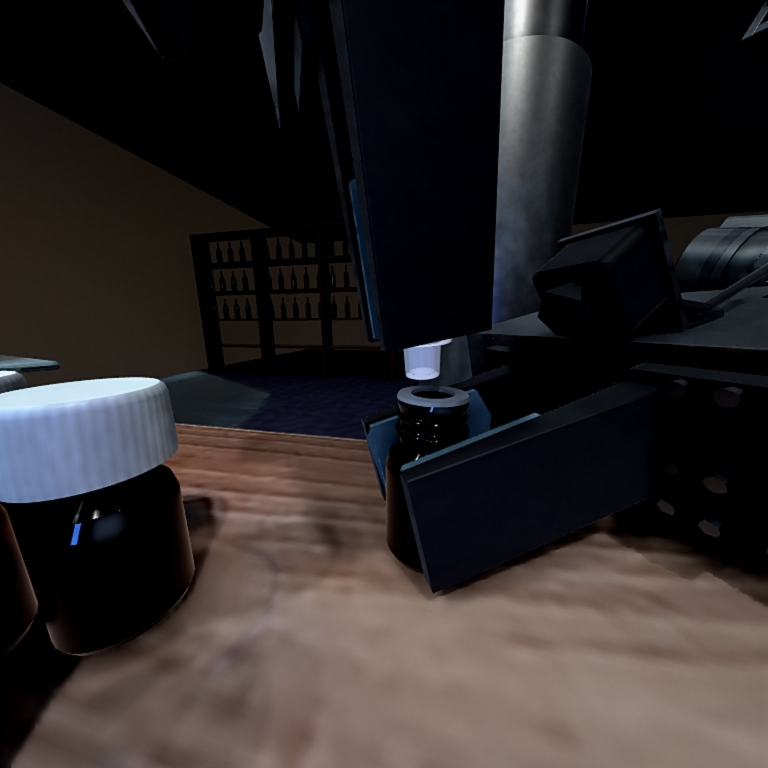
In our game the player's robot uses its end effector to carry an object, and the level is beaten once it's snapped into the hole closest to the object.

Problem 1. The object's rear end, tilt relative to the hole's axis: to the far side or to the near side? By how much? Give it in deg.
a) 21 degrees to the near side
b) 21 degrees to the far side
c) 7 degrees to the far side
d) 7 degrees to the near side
d
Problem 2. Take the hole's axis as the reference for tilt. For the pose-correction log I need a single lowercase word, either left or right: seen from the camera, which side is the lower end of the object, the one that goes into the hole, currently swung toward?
right
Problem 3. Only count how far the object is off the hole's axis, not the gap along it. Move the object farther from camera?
No
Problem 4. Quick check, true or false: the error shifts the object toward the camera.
False
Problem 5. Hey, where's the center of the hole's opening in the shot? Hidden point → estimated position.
x=432, y=393
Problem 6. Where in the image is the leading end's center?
x=422, y=374
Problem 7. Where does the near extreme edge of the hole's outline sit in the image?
x=433, y=398
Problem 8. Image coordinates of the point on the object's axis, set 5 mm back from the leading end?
x=422, y=358
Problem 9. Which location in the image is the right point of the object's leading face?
x=439, y=374
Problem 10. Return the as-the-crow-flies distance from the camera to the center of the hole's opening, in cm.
7.5 cm
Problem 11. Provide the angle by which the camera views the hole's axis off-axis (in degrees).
76 degrees
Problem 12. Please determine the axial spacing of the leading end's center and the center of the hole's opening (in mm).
3.1 mm
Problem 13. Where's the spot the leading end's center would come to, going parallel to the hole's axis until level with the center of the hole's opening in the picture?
x=422, y=384
